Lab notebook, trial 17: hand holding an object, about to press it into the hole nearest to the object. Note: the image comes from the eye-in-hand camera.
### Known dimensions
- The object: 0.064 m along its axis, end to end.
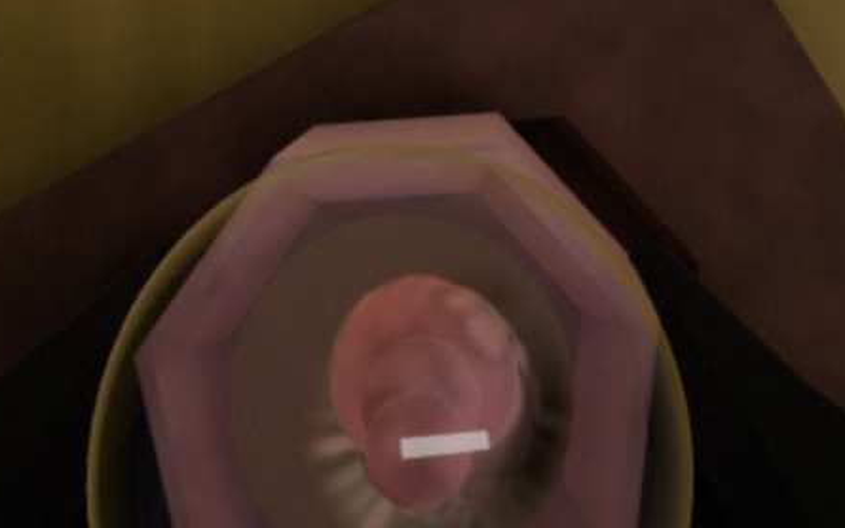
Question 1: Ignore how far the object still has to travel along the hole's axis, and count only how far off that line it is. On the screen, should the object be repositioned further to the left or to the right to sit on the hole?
It should be repositioned further to the right.
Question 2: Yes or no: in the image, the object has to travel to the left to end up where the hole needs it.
No
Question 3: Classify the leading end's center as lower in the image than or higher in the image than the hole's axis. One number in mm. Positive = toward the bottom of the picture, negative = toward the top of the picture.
-2.4
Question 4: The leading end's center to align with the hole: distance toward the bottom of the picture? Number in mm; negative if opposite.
2.4
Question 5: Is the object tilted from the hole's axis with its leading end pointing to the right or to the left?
Right
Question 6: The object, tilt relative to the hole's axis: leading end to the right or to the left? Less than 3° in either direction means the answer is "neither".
Right
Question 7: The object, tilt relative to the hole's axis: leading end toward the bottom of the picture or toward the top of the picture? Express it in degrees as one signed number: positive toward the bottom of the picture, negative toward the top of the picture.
0
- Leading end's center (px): [419, 317]
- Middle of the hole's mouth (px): [484, 335]
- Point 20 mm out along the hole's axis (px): [508, 370]
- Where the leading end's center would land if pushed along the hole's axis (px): [418, 314]
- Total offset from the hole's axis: 8.0 mm
